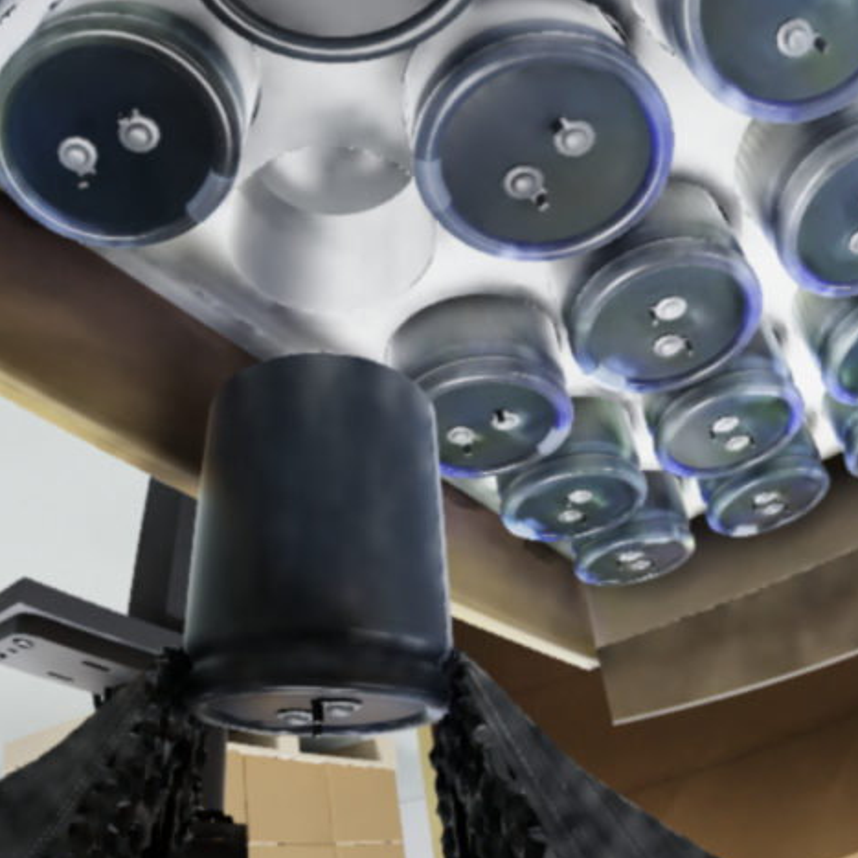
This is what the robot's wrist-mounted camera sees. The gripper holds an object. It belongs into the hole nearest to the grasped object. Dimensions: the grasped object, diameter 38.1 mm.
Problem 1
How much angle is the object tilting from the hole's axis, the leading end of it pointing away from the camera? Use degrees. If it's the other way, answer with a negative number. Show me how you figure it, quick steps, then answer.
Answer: If it were straight, the object would be seen about 53° from end-on
It's seen about 55° from end-on
Its tail end leans 55 - 53 = 2° away from the camera, so its leading end points towards the camera
So: -2
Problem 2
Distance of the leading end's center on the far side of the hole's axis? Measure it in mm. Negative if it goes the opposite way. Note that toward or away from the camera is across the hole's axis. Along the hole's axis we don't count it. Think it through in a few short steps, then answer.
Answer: Leading end at [322, 419], hole at [330, 238]
Gap along the axis ≈ 31.5 mm
Pushed straight in, it lands at [327, 293]
Its miss has a component of 55.4 px away from the camera
Scale that way ≈ 3.91 px/mm
Offset = 55.4 / 3.91 = 14.2 mm
So: 14.2
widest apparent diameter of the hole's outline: 211 px
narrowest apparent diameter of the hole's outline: 164 px
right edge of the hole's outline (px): [436, 244]
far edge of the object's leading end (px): [320, 476]
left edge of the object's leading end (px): [210, 416]
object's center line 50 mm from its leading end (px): [317, 718]
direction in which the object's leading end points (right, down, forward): [-0.03, -0.83, 0.56]
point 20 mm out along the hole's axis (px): [326, 312]
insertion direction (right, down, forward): [-0.02, -0.81, 0.59]
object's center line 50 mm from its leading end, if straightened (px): [314, 715]
